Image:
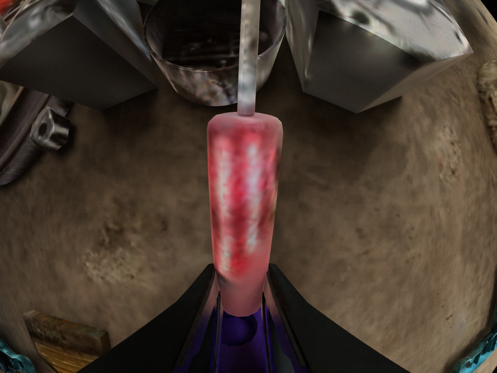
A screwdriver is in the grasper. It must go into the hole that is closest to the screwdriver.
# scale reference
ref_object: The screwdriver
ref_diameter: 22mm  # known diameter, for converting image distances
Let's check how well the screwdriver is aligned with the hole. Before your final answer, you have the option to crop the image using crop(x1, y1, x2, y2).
crop(110, 133, 350, 373)
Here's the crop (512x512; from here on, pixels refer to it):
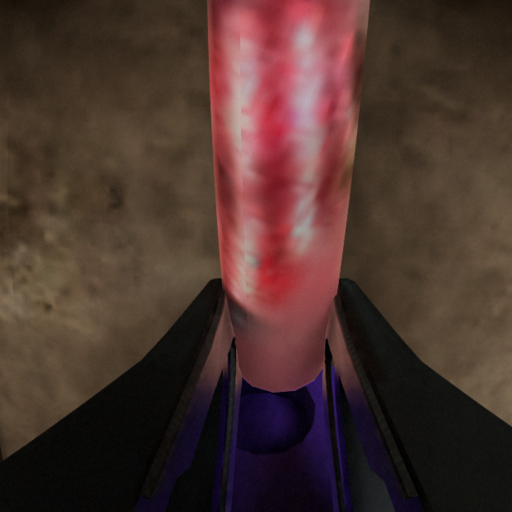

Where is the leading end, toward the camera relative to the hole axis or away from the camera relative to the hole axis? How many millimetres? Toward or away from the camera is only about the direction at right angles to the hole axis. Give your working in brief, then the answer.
Leading end at (278, 357), hole at (263, 409)
Gap along the axis ≈ 20.6 mm
Pushed straight in, it lands at (276, 402)
Its miss has a component of 7.8 px away from the camera
Scale that way ≈ 3.26 px/mm
Offset = 7.8 / 3.26 = 2.4 mm
Answer: 2.4 mm away

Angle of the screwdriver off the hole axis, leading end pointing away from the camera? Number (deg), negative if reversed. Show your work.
If it were straight, the screwdriver would be seen about 35° from end-on
It's seen about 35° from end-on
Its tail end leans 35 - 35 = 0°
Answer: 0

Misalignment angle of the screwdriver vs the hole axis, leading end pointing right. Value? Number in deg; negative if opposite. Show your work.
Leading end at (278, 357)
50 mm back along its center line: (283, 176)
If it were straight, that would be at (288, 174)
The difference has a component of 5.3 px left
At about 6.23 px/mm, that's 5.3 / 6.23 = 0.9 mm
Its tail end leans asin(0.9 / 50) = 1° that way, so its leading end points right
Answer: +1

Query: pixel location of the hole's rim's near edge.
(261, 454)

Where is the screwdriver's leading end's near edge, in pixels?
(277, 395)

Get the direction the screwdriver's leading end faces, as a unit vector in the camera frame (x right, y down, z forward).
[-0.04, 0.89, 0.46]

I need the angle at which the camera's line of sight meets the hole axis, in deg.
29
